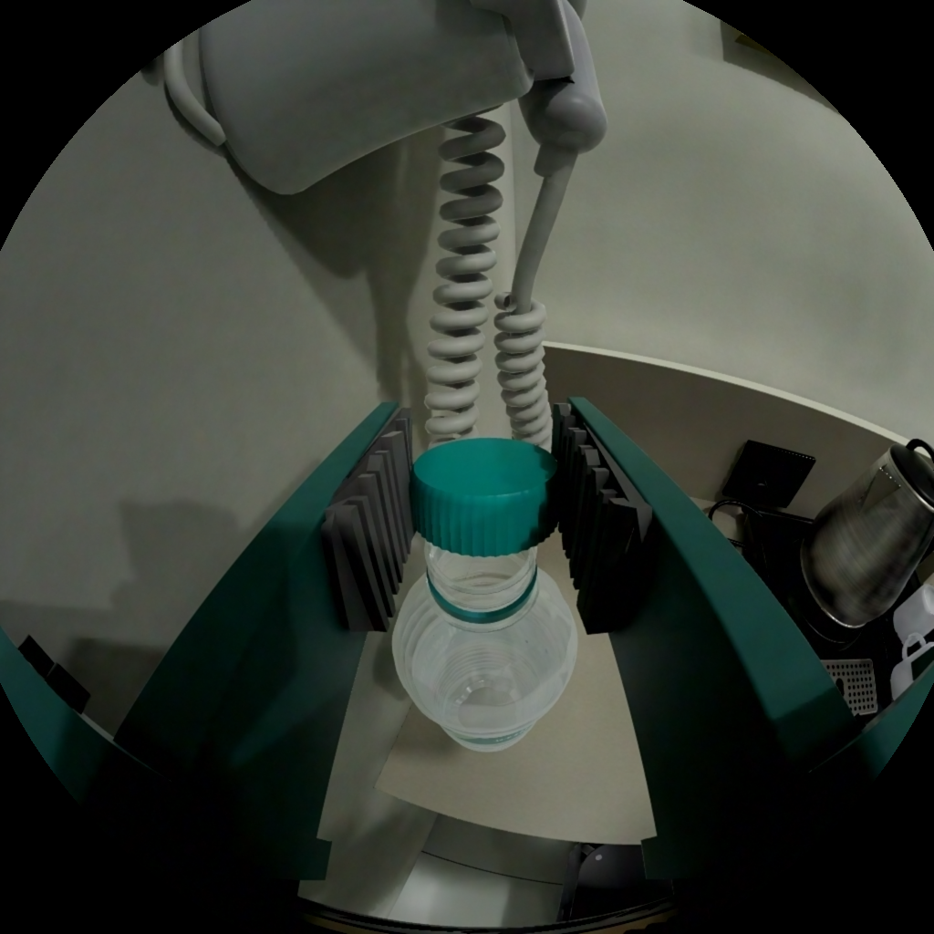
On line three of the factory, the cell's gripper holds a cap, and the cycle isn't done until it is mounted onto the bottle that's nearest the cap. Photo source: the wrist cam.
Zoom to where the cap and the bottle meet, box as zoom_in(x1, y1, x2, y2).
zoom_in(360, 410, 570, 620)
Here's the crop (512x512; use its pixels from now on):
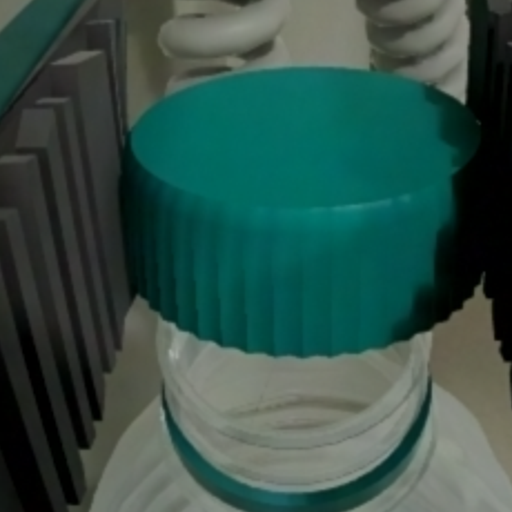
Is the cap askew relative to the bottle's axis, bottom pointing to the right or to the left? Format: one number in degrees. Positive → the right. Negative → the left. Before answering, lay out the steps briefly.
Bottom at [307, 247]
10 mm back along its center line: [306, 146]
If it were straight, that would be at [305, 166]
The difference has a component of 2.0 px to the right
At about 12.05 px/mm, that's 2.0 / 12.05 = 0.2 mm
Its top leans asin(0.2 / 10) = 1° that way, so its bottom points to the left
=> -1
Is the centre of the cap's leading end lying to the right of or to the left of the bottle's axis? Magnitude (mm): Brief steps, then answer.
Bottom at [307, 247], bottle at [293, 322]
Gap along the axis ≈ 11.9 mm
Pushed straight on, it lands at [309, 325]
Its miss has a component of 16.2 px to the right
Scale that way ≈ 10.0 px/mm
Offset = 16.2 / 10.0 = 1.6 mm
=> 1.6 mm right
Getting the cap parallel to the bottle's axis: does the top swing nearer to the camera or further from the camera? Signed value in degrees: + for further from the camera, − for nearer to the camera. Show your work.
If it were straight, the cap would be seen about 41° from end-on
It's seen about 59° from end-on
Its top leans 59 - 41 = 18° further from the camera, so its bottom points nearer to the camera
=> -18
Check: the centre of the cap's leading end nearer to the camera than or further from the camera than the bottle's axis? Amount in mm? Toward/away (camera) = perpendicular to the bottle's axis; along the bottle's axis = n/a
0.4 mm nearer
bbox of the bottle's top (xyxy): [155, 220, 432, 445]
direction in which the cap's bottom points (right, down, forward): [0.04, 0.91, 0.41]
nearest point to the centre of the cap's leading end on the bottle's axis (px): [289, 244]
